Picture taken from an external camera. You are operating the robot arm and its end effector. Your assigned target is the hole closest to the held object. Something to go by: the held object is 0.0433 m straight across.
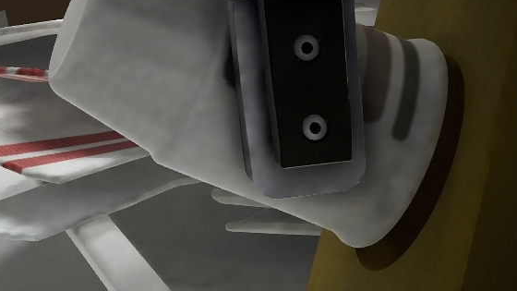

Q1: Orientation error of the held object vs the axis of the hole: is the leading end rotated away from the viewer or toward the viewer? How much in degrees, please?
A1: toward, 0.1°
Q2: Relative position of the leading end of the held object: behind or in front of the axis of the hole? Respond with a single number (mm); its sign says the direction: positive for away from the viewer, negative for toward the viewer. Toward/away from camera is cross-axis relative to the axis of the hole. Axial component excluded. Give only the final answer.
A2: +0.3
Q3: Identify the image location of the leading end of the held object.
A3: (394, 145)
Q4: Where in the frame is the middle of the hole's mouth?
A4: (406, 162)
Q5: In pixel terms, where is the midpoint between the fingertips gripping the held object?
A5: (276, 164)
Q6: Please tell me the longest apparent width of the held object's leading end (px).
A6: 219 px
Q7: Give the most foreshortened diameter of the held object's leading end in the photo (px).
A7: 76 px
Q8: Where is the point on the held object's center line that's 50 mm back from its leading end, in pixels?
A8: (162, 57)
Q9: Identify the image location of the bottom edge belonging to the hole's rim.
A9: (366, 268)
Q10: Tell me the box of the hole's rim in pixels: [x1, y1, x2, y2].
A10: [353, 54, 464, 270]
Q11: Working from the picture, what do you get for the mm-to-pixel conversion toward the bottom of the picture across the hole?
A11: 5.1
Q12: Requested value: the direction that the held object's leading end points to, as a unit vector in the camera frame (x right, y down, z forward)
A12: [0.92, 0.34, 0.21]
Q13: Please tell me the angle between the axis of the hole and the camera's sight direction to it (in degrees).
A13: 69.2°
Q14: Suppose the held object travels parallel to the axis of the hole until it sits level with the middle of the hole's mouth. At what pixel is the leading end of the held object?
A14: (409, 151)
